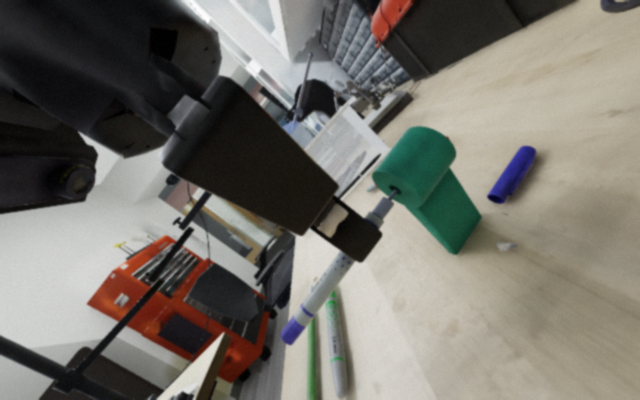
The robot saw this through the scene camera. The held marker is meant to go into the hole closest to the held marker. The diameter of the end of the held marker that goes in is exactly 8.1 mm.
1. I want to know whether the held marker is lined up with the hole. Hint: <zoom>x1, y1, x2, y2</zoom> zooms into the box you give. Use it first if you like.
<zoom>350, 160, 450, 260</zoom>
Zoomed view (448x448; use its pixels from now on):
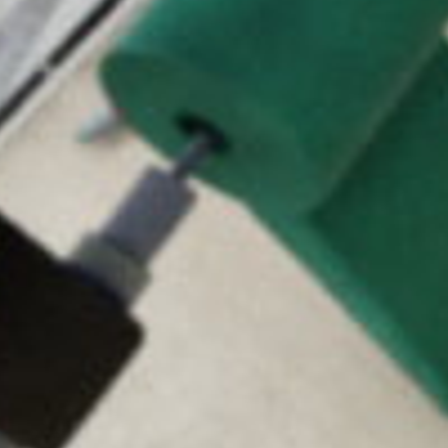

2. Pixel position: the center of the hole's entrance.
(203, 134)

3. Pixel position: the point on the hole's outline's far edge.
(196, 144)

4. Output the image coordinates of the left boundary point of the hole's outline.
(175, 116)

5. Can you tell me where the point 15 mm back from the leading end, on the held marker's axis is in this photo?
(144, 221)

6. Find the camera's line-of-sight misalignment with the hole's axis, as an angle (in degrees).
68

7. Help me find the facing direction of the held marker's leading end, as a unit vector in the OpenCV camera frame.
[0.60, -0.80, 0.01]

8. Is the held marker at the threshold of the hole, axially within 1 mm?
yes

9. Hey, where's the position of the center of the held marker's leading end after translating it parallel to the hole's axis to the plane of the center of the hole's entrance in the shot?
(209, 133)

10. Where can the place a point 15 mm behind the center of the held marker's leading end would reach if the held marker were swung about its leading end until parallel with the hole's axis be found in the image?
(145, 218)

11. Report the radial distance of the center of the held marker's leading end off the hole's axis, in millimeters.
2
